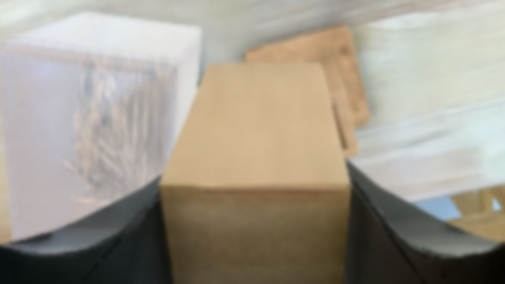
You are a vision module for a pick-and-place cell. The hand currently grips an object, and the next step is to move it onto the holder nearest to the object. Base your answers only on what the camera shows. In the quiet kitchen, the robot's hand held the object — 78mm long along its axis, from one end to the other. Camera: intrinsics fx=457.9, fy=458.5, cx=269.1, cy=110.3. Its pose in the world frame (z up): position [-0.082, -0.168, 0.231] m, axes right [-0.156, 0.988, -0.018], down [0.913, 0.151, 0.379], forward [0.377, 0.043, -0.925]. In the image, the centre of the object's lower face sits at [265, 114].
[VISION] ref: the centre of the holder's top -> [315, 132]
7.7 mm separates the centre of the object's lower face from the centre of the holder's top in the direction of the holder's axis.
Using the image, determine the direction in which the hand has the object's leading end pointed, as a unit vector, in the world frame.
[-0.06, -0.01, -1.00]
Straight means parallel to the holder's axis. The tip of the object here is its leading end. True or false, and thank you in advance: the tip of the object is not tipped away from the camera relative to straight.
True
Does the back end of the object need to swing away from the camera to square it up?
No
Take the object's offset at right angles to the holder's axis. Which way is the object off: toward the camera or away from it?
Toward the camera, 13 mm.
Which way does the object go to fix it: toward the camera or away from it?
Away from the camera, 13 mm.
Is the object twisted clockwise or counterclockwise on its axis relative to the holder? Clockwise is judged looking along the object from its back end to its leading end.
Clockwise
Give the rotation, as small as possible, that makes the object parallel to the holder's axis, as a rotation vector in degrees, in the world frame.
[1, -3, 0]
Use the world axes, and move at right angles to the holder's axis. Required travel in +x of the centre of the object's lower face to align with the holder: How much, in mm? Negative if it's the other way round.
8
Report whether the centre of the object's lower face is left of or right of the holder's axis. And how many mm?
Left, 19 mm
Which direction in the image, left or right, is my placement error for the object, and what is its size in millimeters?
Left, 19 mm
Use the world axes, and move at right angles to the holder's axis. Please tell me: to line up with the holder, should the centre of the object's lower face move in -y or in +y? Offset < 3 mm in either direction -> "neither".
+y
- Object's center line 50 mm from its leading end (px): [261, 189]
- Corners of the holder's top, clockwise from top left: [268, 108], [345, 88], [361, 155], [288, 173]
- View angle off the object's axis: 26°
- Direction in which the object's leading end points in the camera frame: [0.02, -0.43, 0.90]
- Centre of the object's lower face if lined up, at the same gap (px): [316, 140]
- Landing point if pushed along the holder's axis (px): [266, 107]
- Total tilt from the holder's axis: 3°
